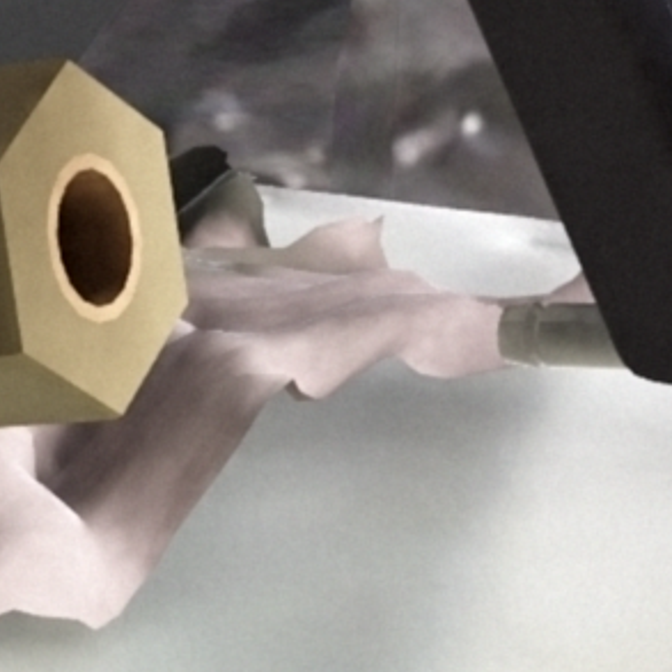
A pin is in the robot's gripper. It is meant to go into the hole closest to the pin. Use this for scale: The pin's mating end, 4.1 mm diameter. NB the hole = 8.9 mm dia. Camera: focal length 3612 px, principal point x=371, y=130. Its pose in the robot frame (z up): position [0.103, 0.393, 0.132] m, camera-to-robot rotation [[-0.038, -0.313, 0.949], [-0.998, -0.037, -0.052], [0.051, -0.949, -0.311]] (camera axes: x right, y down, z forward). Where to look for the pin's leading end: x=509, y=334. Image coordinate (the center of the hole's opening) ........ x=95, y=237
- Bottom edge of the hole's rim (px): x=102, y=308
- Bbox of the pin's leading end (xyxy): [495, 302, 522, 365]
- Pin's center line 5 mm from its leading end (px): x=581, y=335
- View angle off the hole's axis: 57°
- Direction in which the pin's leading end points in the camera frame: [-0.88, 0.01, 0.47]
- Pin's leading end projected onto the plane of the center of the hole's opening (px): x=182, y=363
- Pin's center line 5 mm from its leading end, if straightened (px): x=580, y=327
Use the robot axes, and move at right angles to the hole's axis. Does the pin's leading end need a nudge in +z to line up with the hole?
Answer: Yes
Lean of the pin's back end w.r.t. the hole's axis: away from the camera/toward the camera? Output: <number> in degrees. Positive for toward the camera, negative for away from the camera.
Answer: 0
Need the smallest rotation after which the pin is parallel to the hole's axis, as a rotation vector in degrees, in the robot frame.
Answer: [-5, 3, 1]
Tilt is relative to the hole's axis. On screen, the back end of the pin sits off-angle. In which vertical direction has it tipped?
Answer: Down
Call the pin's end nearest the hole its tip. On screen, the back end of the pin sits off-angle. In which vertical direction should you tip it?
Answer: Up
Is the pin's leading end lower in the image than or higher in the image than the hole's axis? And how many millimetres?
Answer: Lower, 9 mm
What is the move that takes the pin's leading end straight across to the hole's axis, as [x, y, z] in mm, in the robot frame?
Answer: [-4.4, 5.9, 10.3]
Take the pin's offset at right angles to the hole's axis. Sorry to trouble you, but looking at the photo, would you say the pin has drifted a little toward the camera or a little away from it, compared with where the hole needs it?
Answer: away
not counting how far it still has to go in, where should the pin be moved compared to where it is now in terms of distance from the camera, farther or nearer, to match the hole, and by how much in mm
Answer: nearer, 9 mm
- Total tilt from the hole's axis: 6°
